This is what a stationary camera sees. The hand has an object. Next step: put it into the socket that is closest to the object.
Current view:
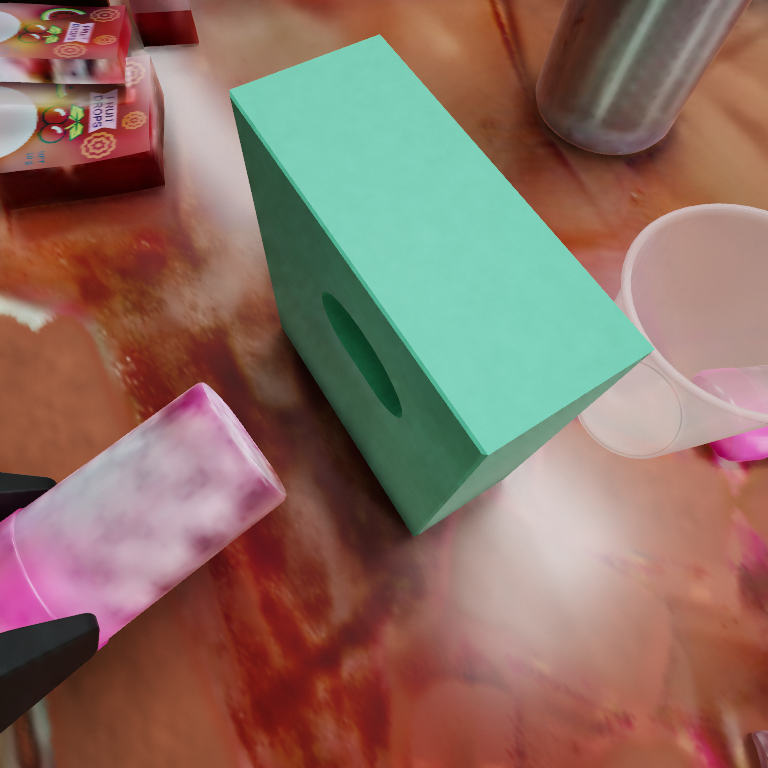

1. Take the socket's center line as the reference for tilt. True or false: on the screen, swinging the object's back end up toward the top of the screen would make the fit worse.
False
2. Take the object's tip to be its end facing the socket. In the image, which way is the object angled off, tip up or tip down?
Tip up
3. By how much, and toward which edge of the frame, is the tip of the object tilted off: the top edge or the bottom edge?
8.8° toward the top edge
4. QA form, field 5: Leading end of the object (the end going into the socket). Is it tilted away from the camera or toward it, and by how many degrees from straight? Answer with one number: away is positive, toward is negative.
-7.9°
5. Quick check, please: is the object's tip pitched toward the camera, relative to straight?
Yes
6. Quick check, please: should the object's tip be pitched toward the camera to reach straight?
No
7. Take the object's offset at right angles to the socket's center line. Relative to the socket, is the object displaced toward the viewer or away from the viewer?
Away from the viewer
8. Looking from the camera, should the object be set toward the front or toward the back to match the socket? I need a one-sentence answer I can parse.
It should be set toward the front.
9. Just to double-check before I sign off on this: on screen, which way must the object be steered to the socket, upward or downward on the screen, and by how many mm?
Upward, 4.3 mm
